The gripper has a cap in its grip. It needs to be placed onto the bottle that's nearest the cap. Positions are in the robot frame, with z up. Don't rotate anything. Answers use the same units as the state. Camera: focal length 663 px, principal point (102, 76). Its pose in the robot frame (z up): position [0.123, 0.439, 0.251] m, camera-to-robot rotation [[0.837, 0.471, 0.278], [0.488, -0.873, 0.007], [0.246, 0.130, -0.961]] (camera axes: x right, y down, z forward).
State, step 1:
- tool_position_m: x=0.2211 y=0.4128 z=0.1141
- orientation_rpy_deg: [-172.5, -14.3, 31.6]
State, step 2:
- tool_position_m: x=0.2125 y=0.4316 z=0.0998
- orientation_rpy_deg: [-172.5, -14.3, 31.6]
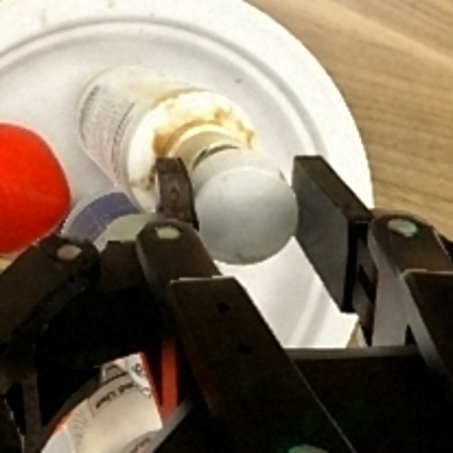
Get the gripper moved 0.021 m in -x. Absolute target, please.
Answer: x=0.1915 y=0.4316 z=0.0998

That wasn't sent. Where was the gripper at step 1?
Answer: x=0.2211 y=0.4128 z=0.1141
